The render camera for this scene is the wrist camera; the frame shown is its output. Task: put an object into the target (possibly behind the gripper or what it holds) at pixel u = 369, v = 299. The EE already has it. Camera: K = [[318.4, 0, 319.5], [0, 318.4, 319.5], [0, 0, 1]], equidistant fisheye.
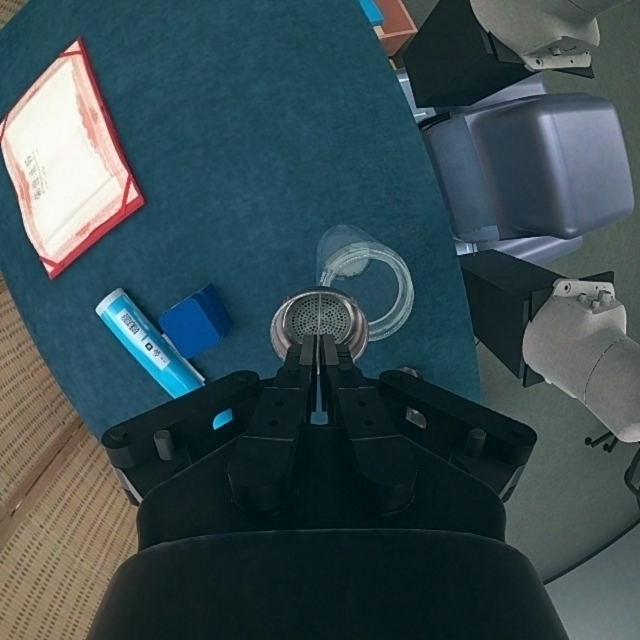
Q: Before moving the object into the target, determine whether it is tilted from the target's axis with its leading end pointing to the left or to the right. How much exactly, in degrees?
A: Right, 2°
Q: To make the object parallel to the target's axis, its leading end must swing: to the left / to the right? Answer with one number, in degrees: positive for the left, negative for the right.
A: +2
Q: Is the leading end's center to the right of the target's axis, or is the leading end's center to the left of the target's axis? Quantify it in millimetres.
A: Left, 32.3 mm
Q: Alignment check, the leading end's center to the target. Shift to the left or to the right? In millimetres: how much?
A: Right, 32.3 mm
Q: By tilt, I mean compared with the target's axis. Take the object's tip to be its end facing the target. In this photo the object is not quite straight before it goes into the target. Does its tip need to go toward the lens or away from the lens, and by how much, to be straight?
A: Away from the lens, 8°
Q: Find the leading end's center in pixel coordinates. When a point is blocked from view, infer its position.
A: (319, 322)
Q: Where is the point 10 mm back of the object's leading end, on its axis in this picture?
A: (319, 331)
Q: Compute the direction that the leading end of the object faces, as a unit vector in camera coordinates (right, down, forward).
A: [-0.02, -0.50, 0.87]
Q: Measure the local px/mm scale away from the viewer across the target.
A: 1.5
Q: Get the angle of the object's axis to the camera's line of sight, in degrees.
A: 30°
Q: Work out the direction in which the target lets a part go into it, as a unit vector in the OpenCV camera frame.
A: [-0.02, -0.36, 0.93]
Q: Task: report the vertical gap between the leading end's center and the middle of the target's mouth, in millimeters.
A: 24.0 mm
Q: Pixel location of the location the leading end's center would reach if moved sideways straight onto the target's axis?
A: (376, 312)
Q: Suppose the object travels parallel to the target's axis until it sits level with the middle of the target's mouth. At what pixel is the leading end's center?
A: (318, 307)
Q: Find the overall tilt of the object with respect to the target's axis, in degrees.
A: 8°
